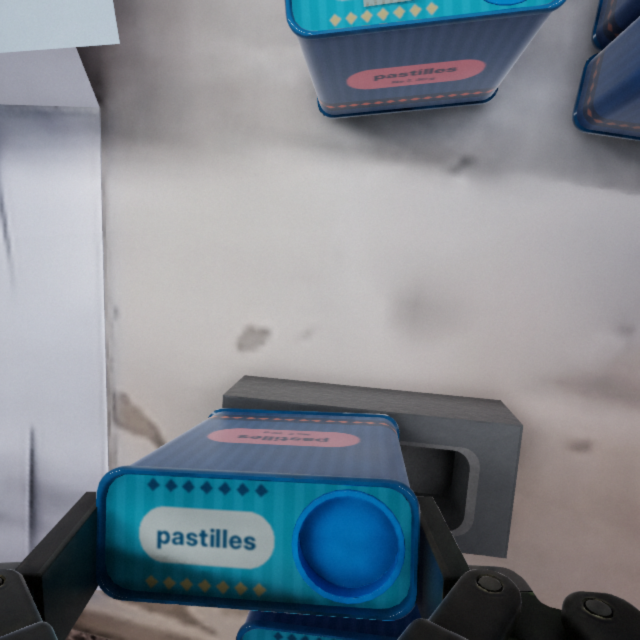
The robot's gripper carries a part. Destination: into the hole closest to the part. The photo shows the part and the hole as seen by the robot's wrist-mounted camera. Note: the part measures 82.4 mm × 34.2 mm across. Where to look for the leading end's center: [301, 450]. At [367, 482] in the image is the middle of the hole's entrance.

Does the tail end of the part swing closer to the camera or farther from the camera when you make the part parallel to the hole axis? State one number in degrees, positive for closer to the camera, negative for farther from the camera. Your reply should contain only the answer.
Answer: -7

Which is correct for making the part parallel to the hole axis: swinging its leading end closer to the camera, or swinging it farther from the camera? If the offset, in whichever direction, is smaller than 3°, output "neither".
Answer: Closer

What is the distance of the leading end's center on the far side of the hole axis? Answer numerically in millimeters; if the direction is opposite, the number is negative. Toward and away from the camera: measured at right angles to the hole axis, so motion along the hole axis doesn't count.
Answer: -9.2

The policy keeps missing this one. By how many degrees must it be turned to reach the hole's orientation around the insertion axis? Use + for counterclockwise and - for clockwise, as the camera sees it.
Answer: -4°

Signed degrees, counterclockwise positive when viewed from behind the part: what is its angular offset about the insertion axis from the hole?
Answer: +4
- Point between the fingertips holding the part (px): [265, 506]
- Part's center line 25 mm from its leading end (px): [292, 467]
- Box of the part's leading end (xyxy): [207, 407, 398, 494]
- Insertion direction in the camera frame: [0.10, -0.12, 0.99]
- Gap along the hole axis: 3.6 mm
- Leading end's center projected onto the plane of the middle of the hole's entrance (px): [302, 447]
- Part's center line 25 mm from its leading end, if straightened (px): [292, 474]
